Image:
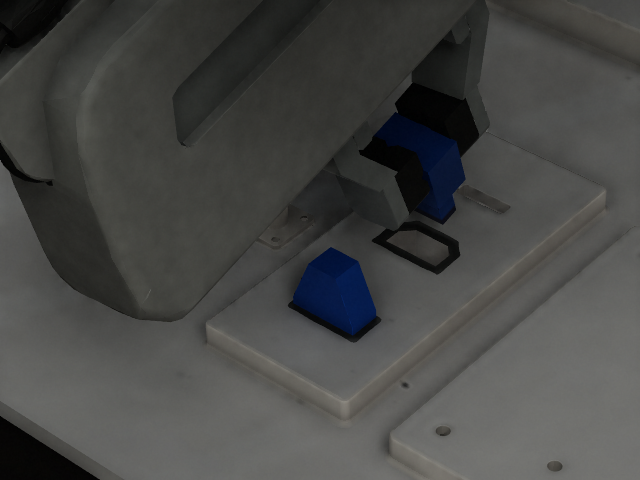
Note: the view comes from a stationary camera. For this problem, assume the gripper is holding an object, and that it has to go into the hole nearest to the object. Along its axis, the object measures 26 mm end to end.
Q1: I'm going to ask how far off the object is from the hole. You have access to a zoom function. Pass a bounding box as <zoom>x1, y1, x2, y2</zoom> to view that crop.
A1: <zoom>270, 80, 540, 350</zoom>
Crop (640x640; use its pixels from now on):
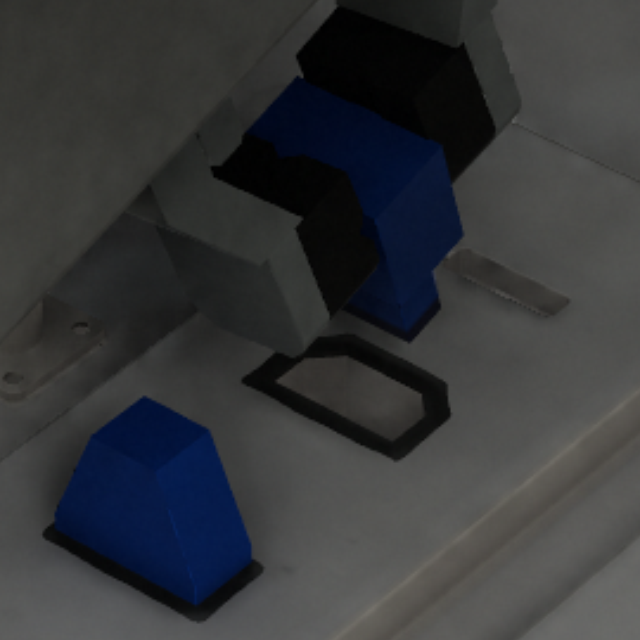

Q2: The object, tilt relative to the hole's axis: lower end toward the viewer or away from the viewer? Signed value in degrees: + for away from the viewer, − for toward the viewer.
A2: +13

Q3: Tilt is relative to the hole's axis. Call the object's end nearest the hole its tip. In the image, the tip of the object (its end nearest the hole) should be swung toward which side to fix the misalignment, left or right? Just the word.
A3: left

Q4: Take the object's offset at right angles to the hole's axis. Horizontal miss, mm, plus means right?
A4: 1.9 mm

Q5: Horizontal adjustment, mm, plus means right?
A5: -1.9 mm
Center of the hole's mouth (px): [358, 389]
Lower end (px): [375, 291]
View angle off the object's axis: 40°
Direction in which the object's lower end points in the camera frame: [0.21, 0.61, 0.77]
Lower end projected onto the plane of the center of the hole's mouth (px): [374, 397]
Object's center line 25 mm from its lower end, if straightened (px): [375, 116]
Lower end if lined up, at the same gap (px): [358, 283]
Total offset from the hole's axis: 2.4 mm
